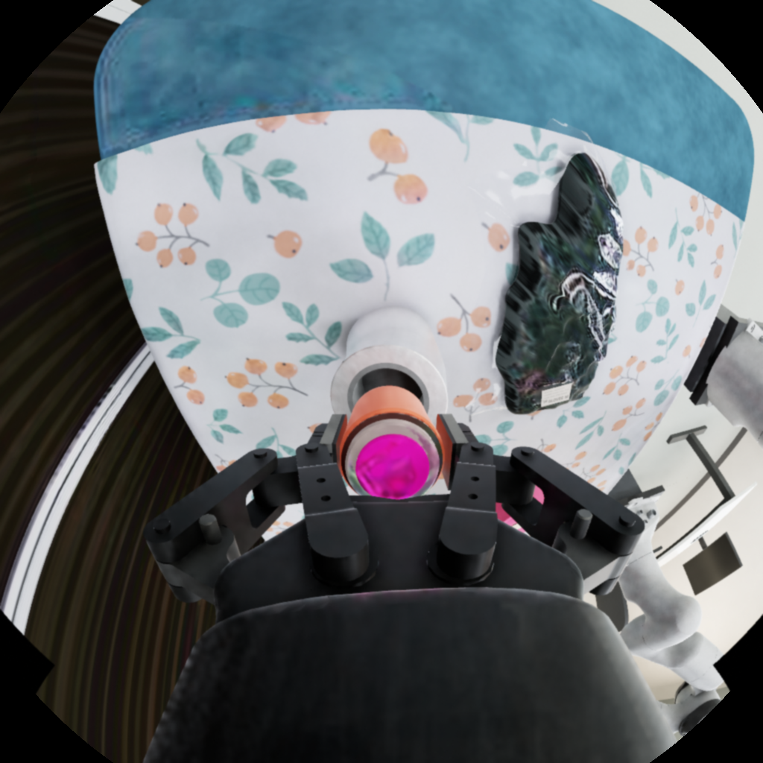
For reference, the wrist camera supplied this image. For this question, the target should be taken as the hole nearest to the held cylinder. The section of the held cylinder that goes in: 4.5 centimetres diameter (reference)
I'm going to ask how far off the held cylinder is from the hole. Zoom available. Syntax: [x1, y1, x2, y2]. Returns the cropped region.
[270, 310, 510, 550]
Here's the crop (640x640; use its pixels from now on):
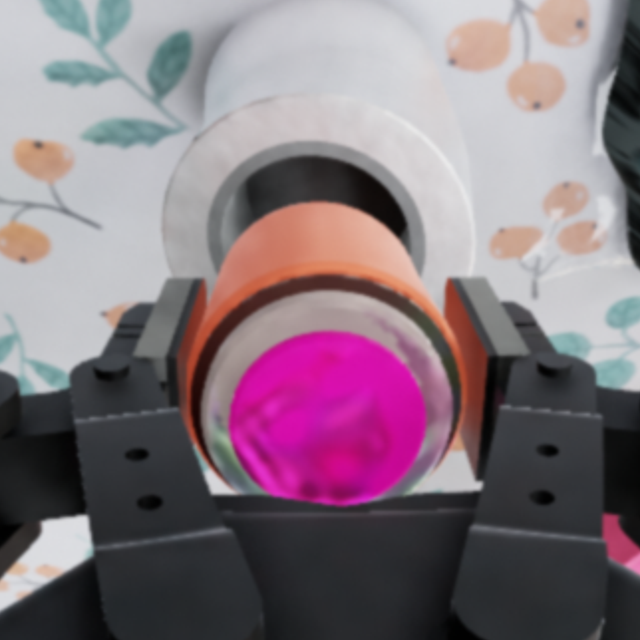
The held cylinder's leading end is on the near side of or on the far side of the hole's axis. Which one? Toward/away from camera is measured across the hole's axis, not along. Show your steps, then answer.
Leading end at (318, 304), hole at (315, 246)
Gap along the axis ≈ 32.0 mm
Pushed straight in, it lands at (334, 235)
Its miss has a component of 14.8 px to the near side
Scale that way ≈ 3.56 px/mm
Offset = 14.8 / 3.56 = 4.2 mm
Answer: near side
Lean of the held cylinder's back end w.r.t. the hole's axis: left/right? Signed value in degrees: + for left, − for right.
-5
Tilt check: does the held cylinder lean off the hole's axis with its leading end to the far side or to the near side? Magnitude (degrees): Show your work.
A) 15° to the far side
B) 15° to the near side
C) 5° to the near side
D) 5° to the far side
Leading end at (318, 304)
50 mm back along its center line: (322, 401)
If it were straight, that would be at (280, 461)
The difference has a component of 60.8 px to the near side
At about 4.62 px/mm, that's 60.8 / 4.62 = 13.2 mm
Its back end leans asin(13.2 / 50) = 15° that way, so its leading end points to the far side
Answer: A
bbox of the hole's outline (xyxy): [221, 155, 410, 327]
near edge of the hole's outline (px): (336, 158)
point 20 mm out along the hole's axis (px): (303, 286)
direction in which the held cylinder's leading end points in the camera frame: [0.01, -0.18, 0.98]
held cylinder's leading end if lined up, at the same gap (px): (295, 315)
